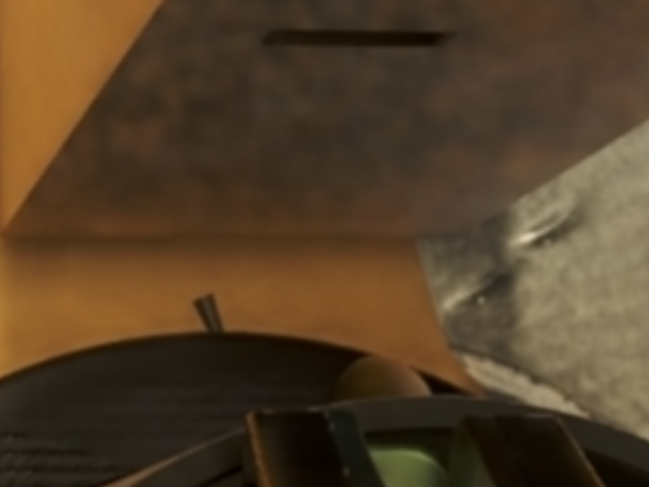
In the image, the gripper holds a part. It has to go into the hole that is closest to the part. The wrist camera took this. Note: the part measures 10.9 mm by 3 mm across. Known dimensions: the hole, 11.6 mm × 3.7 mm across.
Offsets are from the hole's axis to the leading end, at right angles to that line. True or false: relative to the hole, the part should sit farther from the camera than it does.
False
